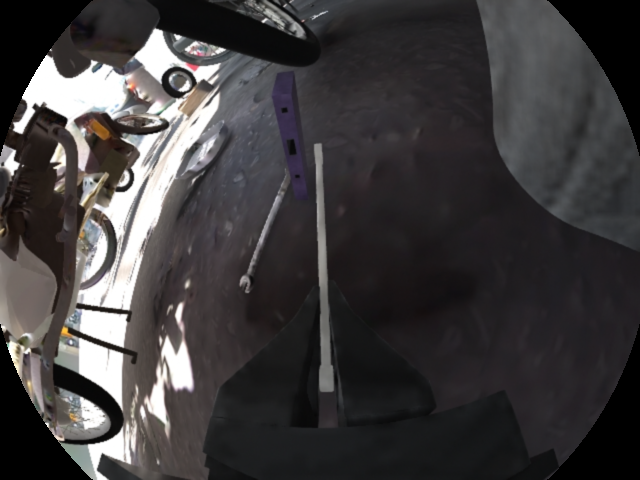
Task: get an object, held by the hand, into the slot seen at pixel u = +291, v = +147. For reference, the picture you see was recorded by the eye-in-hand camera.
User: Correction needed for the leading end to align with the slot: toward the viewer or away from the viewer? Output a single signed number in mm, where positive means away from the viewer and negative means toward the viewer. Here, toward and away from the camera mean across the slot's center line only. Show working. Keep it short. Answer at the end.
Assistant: Leading end at [318, 147], slot at [291, 147]
Gap along the axis ≈ 5.9 mm
Pushed straight in, it lands at [318, 142]
Its miss has a component of 4.5 px toward the viewer
Scale that way ≈ 0.97 px/mm
Offset = 4.5 / 0.97 = 4.6 mm
Answer: 4.6

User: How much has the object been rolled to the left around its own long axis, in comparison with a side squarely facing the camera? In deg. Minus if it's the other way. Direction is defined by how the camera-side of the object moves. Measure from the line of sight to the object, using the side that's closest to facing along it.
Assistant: 3

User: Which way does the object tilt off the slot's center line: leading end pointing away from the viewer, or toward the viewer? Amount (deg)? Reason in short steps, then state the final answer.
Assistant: If it were straight, the object would be seen about 41° from end-on
It's seen about 39° from end-on
Its back end leans 41 - 39 = 2° toward the viewer, so its leading end points away from the viewer
Answer: 2° away
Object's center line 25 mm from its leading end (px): [319, 171]
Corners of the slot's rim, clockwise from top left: [286, 139], [294, 139], [296, 154], [289, 154]
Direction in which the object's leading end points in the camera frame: [-0.03, -0.89, 0.46]
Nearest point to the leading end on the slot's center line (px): [291, 152]
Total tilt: 2°
